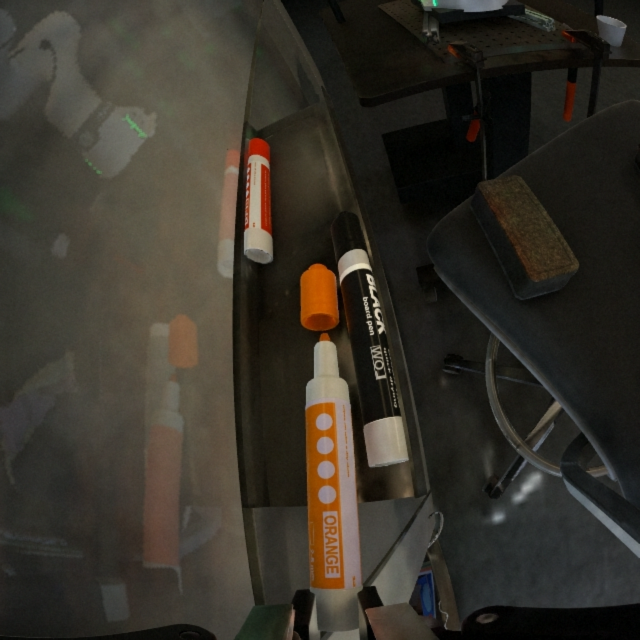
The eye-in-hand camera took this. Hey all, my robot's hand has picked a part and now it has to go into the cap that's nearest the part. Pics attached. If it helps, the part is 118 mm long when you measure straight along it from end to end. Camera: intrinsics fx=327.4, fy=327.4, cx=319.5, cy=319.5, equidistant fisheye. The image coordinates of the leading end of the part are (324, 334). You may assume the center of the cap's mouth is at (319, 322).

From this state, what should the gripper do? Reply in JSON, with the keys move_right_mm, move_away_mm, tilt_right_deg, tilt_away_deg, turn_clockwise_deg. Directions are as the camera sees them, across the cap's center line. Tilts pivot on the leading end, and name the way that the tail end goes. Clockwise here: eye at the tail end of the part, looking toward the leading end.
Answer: {"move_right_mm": -1.9, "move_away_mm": 5.0, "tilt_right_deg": 0, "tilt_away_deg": 10, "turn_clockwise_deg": 0}
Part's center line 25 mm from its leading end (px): (326, 384)
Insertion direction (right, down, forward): [-0.02, -0.88, 0.47]
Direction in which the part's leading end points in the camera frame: [-0.02, -0.78, 0.62]
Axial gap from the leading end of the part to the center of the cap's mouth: 8 mm
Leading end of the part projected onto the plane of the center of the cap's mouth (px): (323, 317)
